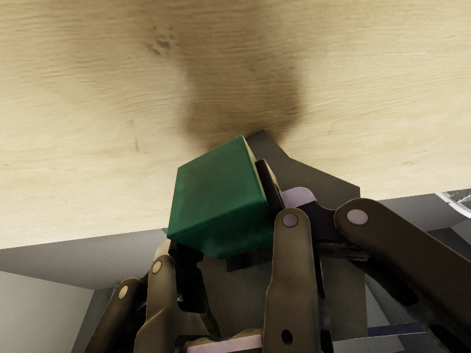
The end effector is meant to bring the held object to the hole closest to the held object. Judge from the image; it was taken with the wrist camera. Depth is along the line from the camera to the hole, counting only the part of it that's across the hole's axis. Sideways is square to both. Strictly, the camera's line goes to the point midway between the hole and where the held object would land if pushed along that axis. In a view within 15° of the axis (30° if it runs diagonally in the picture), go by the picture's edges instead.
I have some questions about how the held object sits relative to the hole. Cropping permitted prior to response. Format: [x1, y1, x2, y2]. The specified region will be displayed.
[200, 140, 370, 310]
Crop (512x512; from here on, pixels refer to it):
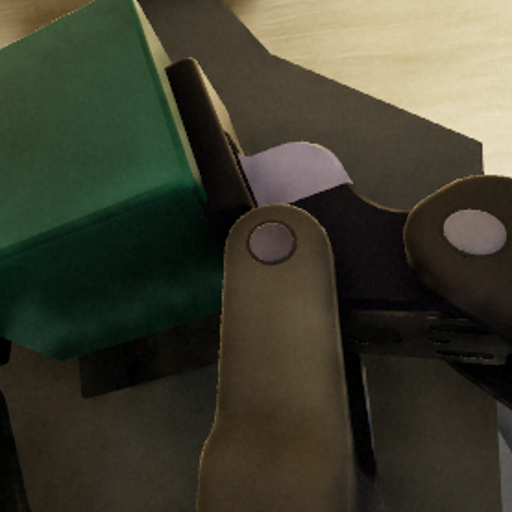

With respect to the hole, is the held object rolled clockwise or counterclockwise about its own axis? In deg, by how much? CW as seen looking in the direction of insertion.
0.6° counterclockwise

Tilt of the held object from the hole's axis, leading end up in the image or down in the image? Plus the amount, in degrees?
0.2° down

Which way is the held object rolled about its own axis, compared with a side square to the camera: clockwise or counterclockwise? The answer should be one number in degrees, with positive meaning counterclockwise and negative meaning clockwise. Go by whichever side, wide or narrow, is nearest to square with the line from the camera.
-29.3

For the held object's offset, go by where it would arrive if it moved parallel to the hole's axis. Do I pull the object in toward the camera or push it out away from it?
Pull it in toward the camera, 4 mm.

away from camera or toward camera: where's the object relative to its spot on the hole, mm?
away from camera, 4 mm
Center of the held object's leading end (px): (139, 230)
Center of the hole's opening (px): (164, 253)
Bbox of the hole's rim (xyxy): [63, 131, 317, 401]
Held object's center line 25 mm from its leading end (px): (92, 184)
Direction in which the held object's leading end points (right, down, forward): [0.45, 0.57, 0.69]
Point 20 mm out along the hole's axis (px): (132, 222)
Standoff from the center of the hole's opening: 9 mm
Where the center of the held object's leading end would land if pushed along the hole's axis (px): (153, 243)
